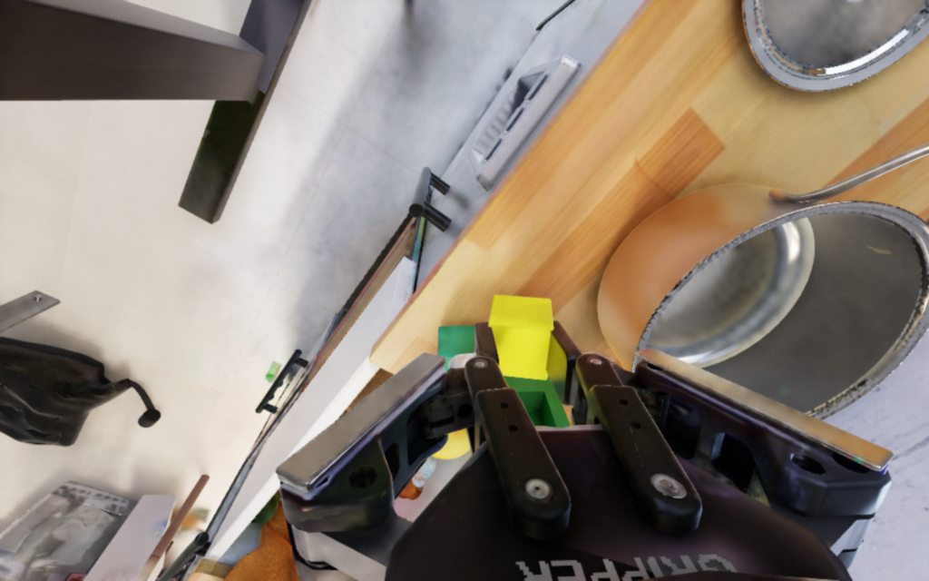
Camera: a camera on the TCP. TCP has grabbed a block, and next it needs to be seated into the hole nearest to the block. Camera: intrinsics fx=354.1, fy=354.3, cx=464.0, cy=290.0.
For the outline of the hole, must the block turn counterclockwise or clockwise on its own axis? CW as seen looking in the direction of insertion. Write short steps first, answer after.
Across its leading end, its midline runs from (489, 355) to (546, 361)
Matched to the hole, that would run from (489, 359) to (545, 357)
So it's rolled about 12° clockwise
=> Counterclockwise
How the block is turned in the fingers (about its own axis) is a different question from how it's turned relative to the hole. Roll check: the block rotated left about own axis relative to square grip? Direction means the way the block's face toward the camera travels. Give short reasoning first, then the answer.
Across its leading end, its midline runs from (489, 355) to (546, 361)
Square in the fingers, that would run from (489, 359) to (545, 358)
So it's rolled about 11° left
=> Yes
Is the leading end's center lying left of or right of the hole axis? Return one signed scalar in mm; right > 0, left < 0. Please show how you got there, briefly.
Leading end at (517, 358), hole at (524, 410)
Gap along the axis ≈ 42.3 mm
Pushed straight in, it lands at (510, 417)
Its miss has a component of 13.1 px left
Scale that way ≈ 1.76 px/mm
Offset = 13.1 / 1.76 = 7.4 mm
=> -7.4
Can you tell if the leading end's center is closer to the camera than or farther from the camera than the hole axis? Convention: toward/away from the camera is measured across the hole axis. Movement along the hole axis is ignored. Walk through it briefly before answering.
Leading end at (517, 358), hole at (524, 410)
Gap along the axis ≈ 42.3 mm
Pushed straight in, it lands at (510, 417)
Its miss has a component of 8.7 px closer to the camera
Scale that way ≈ 1.32 px/mm
Offset = 8.7 / 1.32 = 6.6 mm
=> Closer
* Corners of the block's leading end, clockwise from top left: (491, 339), (545, 344), (547, 381), (486, 374)
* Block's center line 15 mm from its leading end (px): (519, 334)
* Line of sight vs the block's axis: 51 degrees
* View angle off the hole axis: 44 degrees
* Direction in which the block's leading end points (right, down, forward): [0.00, 0.88, 0.47]
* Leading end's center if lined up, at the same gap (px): (532, 353)
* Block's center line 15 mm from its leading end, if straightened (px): (520, 334)
